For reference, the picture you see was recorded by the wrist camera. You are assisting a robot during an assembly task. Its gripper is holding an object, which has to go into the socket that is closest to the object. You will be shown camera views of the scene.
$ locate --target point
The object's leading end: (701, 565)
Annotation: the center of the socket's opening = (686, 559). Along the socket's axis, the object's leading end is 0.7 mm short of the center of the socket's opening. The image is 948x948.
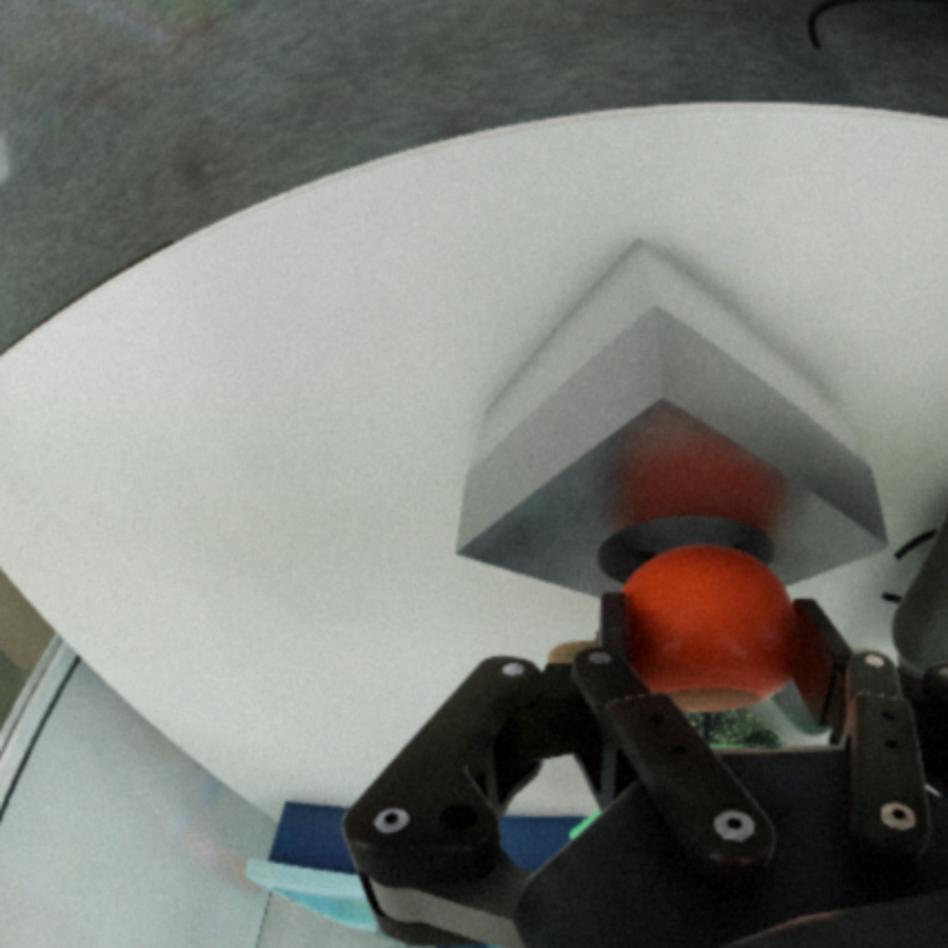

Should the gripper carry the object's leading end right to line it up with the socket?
No
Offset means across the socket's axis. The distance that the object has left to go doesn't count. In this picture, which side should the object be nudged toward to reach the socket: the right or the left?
It should be nudged toward the left.
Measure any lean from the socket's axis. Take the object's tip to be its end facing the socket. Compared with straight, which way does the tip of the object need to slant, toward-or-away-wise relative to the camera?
Toward the camera
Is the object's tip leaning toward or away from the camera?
It's leaning away from the camera.
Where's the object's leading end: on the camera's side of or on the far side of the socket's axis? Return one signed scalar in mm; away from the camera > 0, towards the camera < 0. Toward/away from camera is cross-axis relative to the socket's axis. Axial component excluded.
4.0
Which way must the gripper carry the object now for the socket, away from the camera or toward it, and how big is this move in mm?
Toward the camera, 4.0 mm.
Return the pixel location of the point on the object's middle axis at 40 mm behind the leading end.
(705, 688)
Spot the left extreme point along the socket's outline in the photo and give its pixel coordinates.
(598, 564)
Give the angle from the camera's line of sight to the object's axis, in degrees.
64 degrees
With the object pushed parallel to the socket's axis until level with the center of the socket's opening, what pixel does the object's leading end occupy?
(701, 564)
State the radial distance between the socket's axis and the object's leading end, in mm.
6.1 mm
